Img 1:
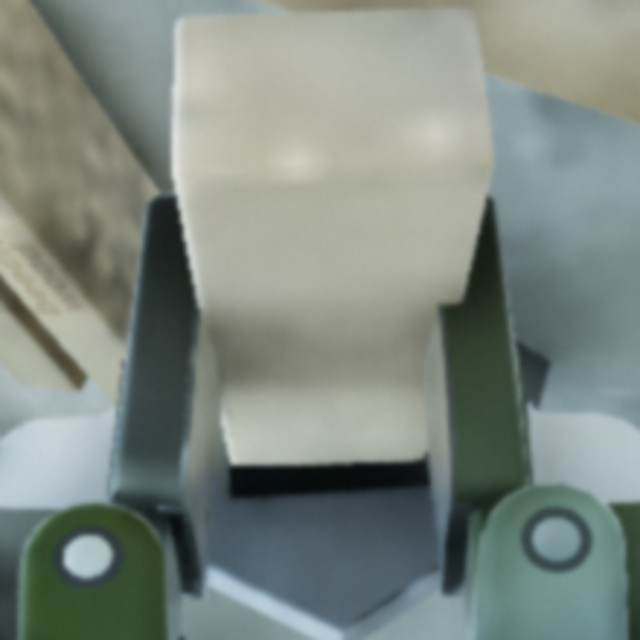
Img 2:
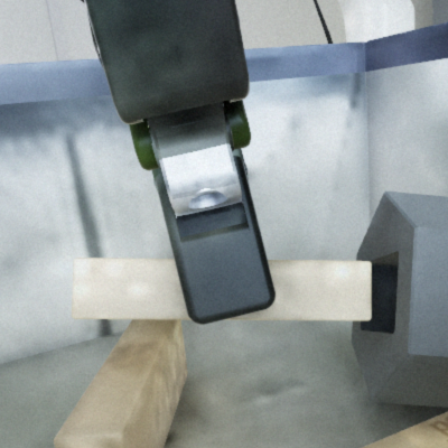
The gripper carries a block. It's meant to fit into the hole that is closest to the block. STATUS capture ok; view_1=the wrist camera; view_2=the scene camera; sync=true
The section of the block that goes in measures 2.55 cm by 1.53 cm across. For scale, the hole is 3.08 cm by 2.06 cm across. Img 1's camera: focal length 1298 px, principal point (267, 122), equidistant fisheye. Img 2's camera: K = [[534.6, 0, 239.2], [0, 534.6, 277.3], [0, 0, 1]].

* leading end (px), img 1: (325, 410)
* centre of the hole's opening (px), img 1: (328, 417)
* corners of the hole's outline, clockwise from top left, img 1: (211, 352), (436, 337), (449, 483), (216, 498)
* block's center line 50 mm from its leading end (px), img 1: (315, 235)
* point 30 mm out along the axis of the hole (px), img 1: (323, 347)
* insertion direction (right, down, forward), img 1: [0.06, 0.47, 0.88]
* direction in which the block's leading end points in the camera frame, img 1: [0.06, 0.53, 0.85]
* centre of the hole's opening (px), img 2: (377, 294)
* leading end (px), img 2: (359, 291)
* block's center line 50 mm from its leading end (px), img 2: (175, 288)
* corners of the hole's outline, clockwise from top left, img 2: (364, 263), (399, 250), (394, 333), (360, 330)
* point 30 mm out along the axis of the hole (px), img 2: (269, 285)
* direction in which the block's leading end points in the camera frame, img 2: [1.00, 0.02, 0.04]
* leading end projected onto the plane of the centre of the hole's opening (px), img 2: (378, 293)
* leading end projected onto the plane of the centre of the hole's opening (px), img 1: (326, 420)

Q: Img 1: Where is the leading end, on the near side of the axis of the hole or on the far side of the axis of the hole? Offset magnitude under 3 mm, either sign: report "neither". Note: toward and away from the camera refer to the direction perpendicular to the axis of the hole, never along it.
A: neither

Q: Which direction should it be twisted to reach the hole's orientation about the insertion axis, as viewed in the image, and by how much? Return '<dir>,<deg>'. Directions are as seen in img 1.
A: counterclockwise,2

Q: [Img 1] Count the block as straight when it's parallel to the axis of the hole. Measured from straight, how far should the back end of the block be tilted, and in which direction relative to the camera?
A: 4°, toward the camera

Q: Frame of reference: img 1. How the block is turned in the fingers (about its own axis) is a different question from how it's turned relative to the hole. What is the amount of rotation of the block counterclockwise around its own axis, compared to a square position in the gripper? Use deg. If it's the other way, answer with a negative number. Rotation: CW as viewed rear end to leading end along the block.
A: 1

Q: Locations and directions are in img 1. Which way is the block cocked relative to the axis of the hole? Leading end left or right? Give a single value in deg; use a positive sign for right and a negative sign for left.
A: 0
